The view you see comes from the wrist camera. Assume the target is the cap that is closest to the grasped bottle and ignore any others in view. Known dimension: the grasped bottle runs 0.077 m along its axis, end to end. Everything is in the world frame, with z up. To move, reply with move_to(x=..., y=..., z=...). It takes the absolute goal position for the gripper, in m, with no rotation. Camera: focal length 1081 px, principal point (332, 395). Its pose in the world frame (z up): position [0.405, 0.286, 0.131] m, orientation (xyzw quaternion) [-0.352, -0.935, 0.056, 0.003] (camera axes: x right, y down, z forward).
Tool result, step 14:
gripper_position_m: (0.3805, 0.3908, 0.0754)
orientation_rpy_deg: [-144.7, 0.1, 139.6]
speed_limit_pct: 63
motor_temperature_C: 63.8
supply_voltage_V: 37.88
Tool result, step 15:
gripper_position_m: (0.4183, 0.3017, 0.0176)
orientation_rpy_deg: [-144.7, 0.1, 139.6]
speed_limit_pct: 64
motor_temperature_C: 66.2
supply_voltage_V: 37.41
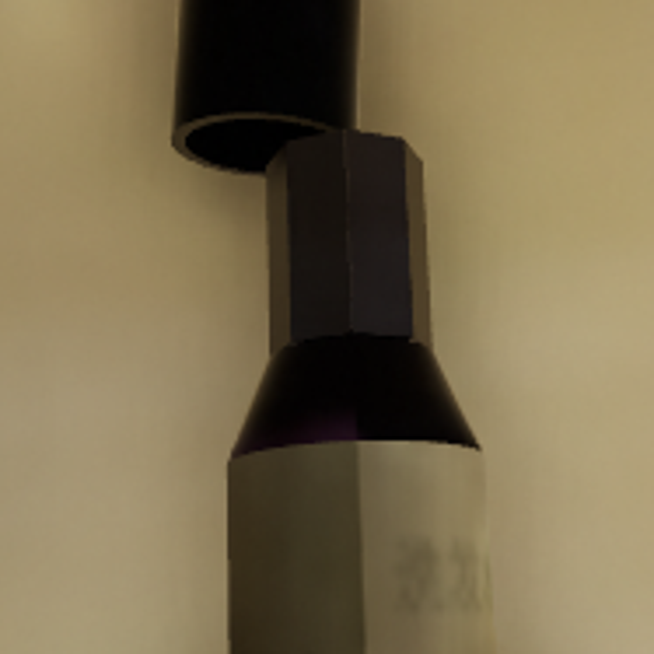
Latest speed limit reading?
64%

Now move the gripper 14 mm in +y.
move_to(x=0.4183, y=0.3157, z=0.0176)

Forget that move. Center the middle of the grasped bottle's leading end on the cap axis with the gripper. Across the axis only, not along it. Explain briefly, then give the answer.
Now at (0.4183, 0.3017, 0.0176)
Move by (0.0069, -0.0063, -0.0072)
x: 0.4183 + 0.0069 = 0.4252
y: 0.3017 - 0.0063 = 0.2954
z: 0.0176 - 0.0072 = 0.0104
So: move_to(x=0.4252, y=0.2954, z=0.0104)
